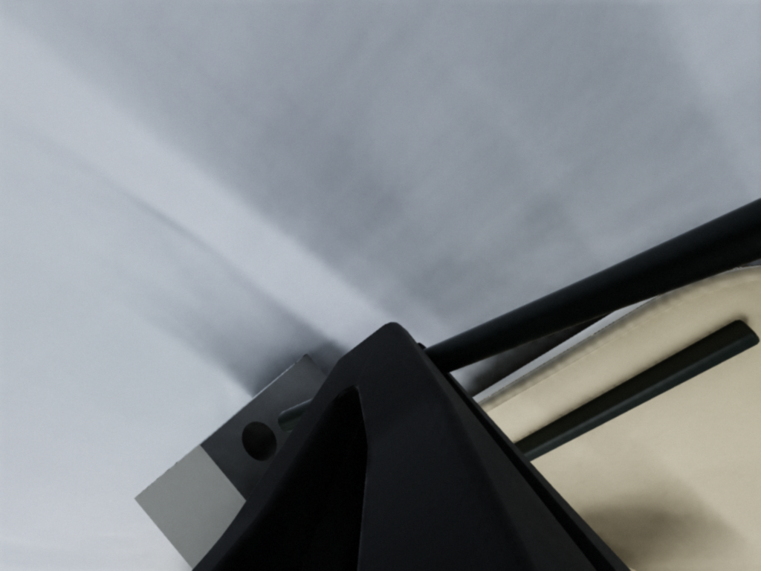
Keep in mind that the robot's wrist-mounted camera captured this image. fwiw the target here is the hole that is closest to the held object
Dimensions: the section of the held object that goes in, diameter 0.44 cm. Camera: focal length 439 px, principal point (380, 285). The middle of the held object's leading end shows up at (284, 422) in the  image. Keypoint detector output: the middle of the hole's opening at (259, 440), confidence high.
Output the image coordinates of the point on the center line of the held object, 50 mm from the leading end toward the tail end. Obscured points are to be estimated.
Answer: (479, 343)

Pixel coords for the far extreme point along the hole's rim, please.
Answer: (272, 431)

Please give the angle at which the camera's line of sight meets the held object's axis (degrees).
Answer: 35°

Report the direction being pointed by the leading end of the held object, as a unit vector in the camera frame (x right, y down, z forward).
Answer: [-0.68, 0.41, 0.60]

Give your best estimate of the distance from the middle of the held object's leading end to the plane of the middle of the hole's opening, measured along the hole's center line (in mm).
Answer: 5 mm

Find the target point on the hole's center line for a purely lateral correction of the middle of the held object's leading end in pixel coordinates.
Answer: (273, 430)

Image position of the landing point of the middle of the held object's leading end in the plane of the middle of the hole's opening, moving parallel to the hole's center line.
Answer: (270, 432)

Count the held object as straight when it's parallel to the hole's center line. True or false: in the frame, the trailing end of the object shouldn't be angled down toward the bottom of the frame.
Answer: True

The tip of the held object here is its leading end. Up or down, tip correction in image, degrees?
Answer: Down 9°

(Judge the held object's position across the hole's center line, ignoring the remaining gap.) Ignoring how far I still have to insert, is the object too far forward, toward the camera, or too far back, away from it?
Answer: It's too far back.

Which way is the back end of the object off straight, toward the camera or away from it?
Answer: Toward the camera, by 12°.

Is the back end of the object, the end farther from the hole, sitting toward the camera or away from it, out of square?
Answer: Toward the camera

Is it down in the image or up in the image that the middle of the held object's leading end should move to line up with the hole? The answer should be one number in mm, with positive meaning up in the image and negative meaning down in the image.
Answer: 0
